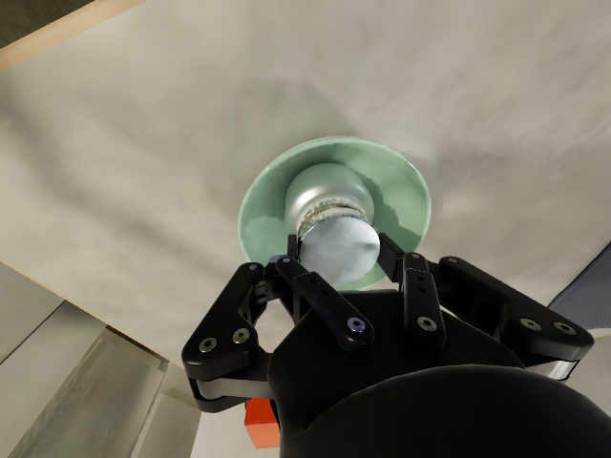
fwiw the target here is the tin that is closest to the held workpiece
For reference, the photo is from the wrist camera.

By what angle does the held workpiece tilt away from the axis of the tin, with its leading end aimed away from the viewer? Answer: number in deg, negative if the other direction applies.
8
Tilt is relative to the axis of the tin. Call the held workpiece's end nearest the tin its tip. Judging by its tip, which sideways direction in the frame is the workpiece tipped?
Left
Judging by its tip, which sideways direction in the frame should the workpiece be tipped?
Right
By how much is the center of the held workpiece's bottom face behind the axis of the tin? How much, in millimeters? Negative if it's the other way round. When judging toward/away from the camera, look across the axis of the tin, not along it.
4.9
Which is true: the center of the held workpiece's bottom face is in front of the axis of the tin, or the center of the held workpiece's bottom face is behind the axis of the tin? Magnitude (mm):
4.9 mm behind
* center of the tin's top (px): [334, 235]
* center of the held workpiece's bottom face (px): [336, 244]
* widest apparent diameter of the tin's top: 73 px
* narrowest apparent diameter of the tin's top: 56 px
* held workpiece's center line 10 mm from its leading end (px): [339, 250]
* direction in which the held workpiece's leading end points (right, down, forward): [-0.05, -0.45, 0.89]
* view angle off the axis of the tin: 39°
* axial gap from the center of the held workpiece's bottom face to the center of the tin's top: 5.5 mm
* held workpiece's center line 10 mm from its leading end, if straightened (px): [339, 252]
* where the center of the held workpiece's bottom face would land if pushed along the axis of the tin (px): [335, 239]
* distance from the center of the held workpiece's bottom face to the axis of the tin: 4.9 mm
